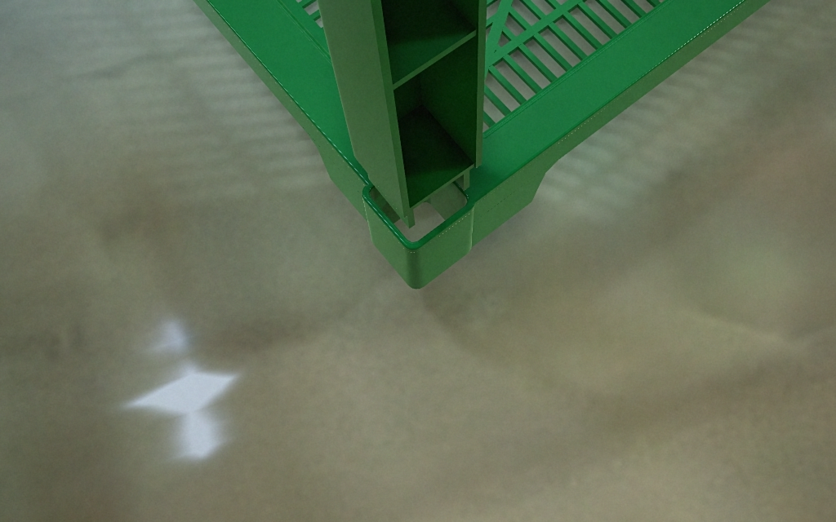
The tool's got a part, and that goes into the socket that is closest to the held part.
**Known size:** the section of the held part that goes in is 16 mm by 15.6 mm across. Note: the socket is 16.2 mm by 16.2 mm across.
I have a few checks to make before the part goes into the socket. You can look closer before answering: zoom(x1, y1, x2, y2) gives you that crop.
zoom(290, 30, 540, 280)
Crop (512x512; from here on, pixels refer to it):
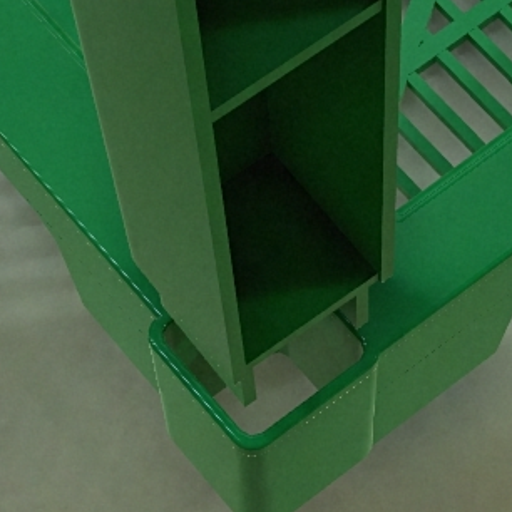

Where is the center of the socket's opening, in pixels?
(263, 341)

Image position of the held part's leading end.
(261, 310)

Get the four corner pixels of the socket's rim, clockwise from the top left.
(155, 331), (275, 245), (371, 350), (250, 440)

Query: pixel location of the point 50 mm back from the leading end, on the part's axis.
(229, 31)

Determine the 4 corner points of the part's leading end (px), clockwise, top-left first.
(155, 298), (276, 215), (368, 322), (245, 408)

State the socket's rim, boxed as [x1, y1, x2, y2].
[155, 245, 371, 440]

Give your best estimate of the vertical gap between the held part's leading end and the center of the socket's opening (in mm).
6.9 mm

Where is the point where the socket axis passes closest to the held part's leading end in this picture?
(261, 312)

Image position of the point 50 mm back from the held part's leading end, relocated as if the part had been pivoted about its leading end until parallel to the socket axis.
(241, 30)

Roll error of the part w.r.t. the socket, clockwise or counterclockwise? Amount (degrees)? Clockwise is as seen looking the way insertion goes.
clockwise, 1.9 degrees

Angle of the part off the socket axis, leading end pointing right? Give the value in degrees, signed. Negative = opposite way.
1.1

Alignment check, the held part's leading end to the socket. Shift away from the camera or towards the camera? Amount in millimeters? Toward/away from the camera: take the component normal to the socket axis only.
towards, 0.3 mm

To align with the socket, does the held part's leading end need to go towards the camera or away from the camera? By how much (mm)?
towards, 0.3 mm

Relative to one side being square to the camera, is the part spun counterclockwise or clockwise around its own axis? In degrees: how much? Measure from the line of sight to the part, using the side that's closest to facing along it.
counterclockwise, 30.8 degrees
